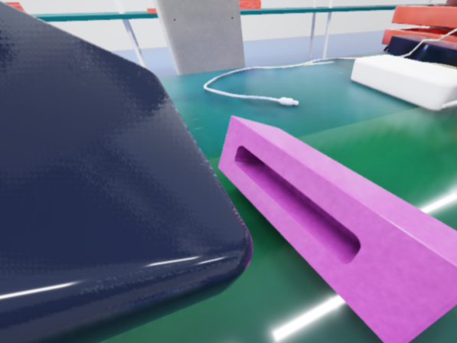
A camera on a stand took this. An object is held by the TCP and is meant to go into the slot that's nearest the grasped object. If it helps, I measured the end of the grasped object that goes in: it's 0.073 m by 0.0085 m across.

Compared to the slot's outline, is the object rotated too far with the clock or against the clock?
with
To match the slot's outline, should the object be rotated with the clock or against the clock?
against
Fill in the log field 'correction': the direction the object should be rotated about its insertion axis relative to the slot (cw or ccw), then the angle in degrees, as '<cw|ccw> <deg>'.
ccw 11.7
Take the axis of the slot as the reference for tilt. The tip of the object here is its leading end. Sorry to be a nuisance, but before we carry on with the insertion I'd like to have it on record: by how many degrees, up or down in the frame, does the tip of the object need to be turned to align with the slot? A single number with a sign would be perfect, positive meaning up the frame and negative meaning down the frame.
+5.0°
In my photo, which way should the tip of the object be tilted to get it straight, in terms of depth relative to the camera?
Toward the camera
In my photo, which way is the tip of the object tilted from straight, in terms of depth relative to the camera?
Away from the camera
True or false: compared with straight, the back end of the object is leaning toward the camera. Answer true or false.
true
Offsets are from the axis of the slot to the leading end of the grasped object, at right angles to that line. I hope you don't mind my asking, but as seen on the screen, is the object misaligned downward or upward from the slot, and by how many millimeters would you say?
Upward, 13 mm
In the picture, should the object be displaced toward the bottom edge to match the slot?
Yes
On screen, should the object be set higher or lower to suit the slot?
lower
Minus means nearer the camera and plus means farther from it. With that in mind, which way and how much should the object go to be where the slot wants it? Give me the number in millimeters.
+5 mm
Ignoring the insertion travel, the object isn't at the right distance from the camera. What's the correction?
Move it farther from the camera.
